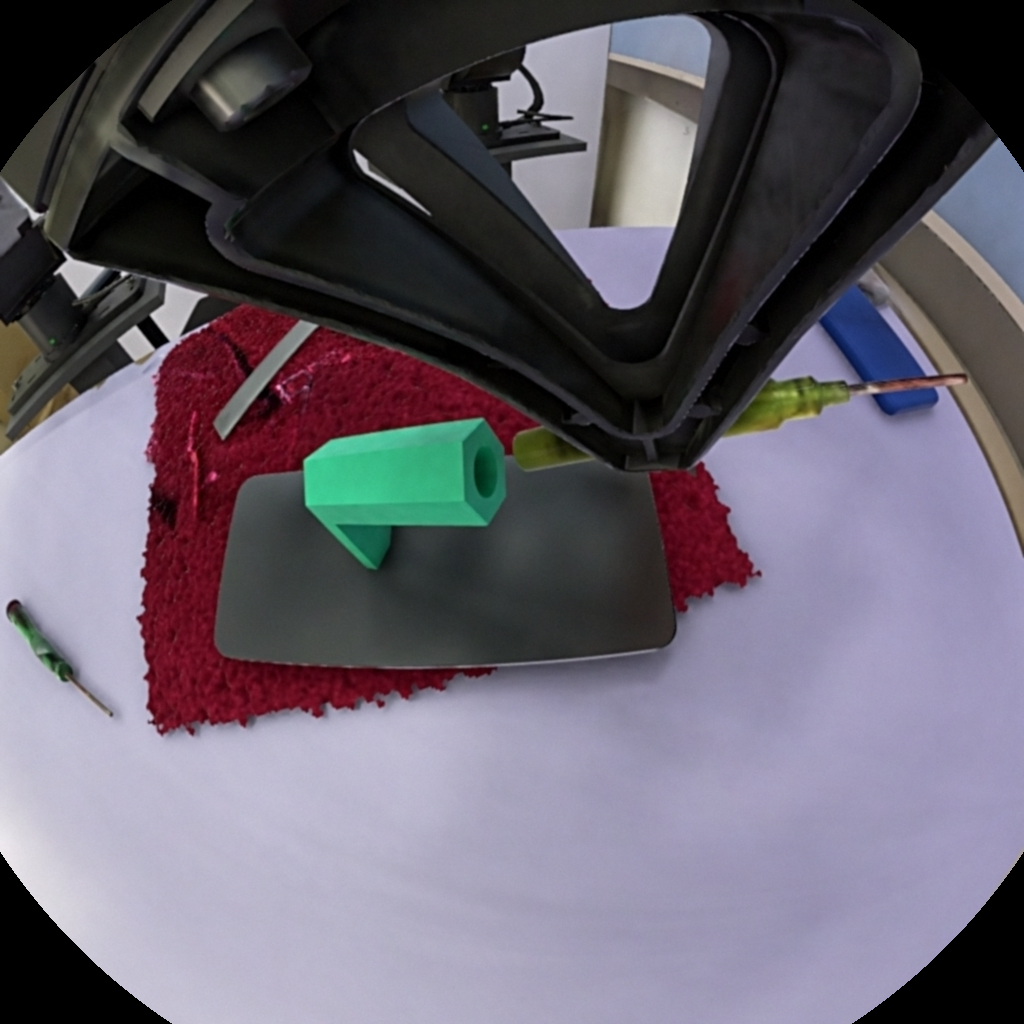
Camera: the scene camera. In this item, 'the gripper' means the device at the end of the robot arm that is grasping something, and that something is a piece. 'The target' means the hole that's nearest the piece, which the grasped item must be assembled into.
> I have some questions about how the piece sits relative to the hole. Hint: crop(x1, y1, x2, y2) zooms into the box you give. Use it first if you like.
crop(460, 420, 590, 550)
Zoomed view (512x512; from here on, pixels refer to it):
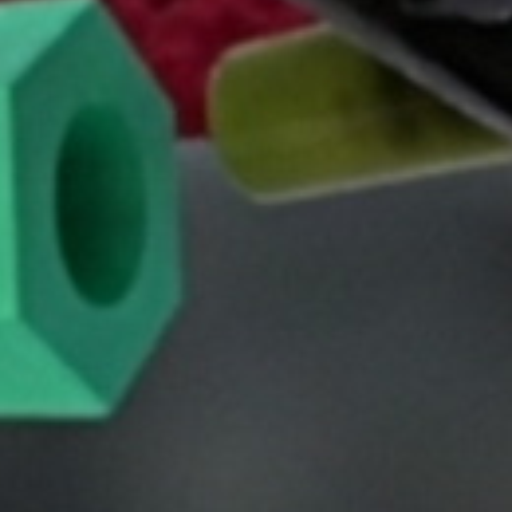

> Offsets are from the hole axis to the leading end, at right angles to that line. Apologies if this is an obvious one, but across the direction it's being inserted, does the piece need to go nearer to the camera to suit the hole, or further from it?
nearer

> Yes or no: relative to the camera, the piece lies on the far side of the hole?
Yes

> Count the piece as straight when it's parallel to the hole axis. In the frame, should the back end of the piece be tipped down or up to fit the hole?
down

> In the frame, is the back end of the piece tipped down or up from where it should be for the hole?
up

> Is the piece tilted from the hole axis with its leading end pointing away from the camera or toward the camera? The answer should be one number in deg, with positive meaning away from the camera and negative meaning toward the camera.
12

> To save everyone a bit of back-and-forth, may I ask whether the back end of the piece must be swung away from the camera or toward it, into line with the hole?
Away

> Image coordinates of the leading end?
(250, 125)

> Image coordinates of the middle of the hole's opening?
(102, 203)

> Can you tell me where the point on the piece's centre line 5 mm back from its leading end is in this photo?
(334, 106)

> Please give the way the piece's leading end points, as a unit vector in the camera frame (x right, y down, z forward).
[-0.80, 0.11, 0.58]

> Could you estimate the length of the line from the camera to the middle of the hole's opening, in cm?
8.2 cm

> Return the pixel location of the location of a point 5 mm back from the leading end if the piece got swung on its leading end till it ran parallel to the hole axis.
(344, 119)
